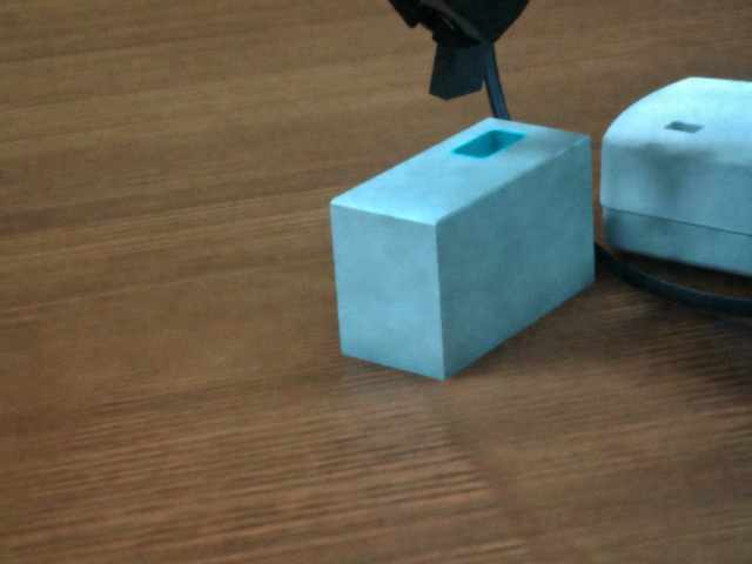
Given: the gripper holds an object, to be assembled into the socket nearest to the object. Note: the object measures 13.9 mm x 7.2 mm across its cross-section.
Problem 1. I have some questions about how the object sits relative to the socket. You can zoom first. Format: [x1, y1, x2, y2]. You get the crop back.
[350, 0, 580, 230]
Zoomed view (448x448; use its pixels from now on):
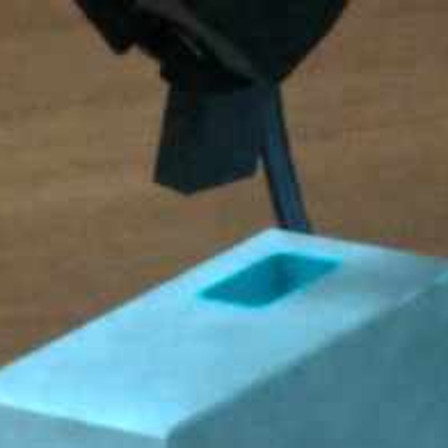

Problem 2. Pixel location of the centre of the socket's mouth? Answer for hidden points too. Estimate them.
[269, 279]

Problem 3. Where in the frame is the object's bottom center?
[204, 178]

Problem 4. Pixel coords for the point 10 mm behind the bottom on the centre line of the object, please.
[221, 83]

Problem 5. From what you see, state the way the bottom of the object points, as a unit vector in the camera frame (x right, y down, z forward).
[-0.15, 0.90, 0.41]

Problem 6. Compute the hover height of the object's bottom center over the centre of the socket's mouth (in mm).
12

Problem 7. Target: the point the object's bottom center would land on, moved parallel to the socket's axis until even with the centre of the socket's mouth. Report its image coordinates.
[210, 287]

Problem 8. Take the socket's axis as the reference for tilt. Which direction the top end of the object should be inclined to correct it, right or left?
It should be inclined to the left.

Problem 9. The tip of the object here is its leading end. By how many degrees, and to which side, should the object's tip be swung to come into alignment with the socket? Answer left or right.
13 degrees, right

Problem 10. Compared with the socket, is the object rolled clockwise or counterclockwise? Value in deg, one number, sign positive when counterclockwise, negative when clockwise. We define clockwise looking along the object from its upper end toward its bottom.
-2

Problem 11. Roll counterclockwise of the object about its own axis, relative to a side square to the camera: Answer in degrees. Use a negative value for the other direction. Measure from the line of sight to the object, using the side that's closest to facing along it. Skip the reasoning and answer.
-33

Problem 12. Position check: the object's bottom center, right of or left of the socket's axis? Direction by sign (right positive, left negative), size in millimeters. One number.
-6

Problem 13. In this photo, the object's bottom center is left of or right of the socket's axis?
Left
